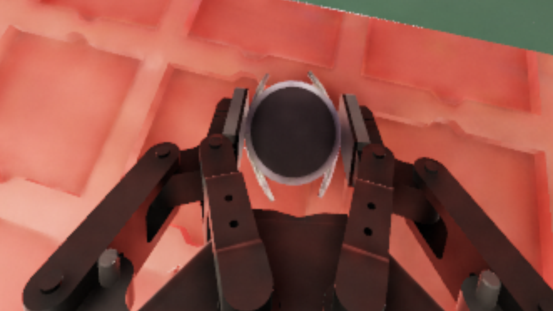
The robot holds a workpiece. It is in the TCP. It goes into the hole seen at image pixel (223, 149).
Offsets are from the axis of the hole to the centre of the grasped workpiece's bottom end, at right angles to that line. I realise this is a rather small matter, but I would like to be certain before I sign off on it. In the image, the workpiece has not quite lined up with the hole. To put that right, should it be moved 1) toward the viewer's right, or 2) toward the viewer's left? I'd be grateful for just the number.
2
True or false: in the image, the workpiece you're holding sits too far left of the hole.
False
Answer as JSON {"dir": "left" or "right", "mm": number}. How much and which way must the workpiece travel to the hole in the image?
{"dir": "left", "mm": 34}
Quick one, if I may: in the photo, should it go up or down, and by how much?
Down, 7 mm
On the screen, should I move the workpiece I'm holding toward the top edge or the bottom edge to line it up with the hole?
bottom
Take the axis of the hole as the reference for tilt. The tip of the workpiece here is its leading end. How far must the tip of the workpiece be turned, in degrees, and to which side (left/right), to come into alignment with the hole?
6 degrees, right
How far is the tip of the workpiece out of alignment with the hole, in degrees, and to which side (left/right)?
6 degrees, left
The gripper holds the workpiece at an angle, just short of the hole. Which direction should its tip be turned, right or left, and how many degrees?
Right, 6 degrees
